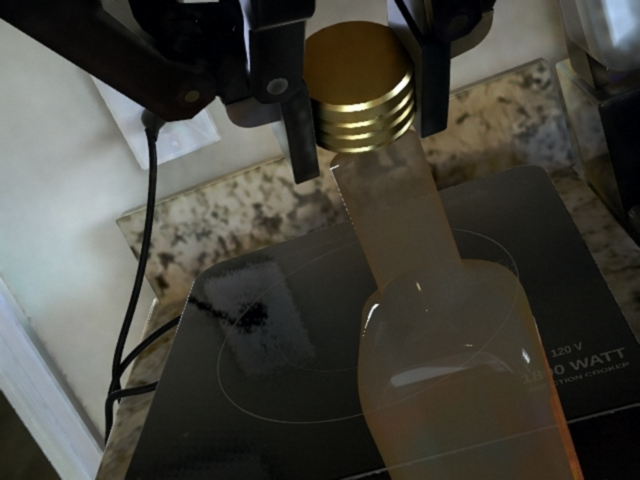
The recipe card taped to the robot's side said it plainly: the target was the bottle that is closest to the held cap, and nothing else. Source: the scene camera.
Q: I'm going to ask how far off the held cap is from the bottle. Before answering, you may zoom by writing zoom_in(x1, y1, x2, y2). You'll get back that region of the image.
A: zoom_in(230, 10, 430, 210)
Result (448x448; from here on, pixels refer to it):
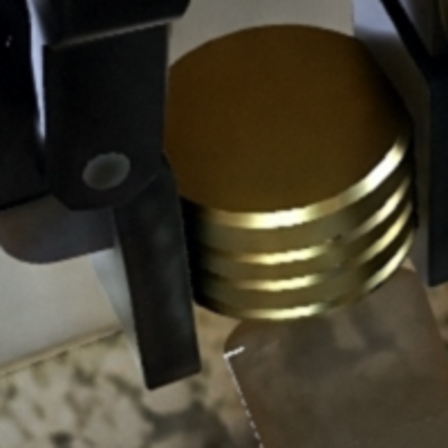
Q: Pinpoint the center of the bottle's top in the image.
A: (322,314)
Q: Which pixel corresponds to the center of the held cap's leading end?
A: (284,221)
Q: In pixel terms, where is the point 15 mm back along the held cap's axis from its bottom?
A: (271,126)
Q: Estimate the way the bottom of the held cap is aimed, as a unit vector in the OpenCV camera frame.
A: [0.13, 0.56, 0.82]
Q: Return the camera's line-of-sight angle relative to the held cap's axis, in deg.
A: 44°
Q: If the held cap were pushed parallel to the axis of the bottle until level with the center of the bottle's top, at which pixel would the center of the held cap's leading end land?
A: (319,314)
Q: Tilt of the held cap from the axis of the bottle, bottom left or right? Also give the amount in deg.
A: left, 9°
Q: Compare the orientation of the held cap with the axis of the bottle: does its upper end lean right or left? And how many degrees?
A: right, 9°
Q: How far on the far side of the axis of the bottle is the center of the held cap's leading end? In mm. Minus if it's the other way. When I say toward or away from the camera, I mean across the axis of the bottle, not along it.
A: 0.3
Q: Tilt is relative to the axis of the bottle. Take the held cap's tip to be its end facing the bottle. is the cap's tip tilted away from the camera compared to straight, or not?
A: yes
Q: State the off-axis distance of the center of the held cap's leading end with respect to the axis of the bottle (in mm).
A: 0.5 mm
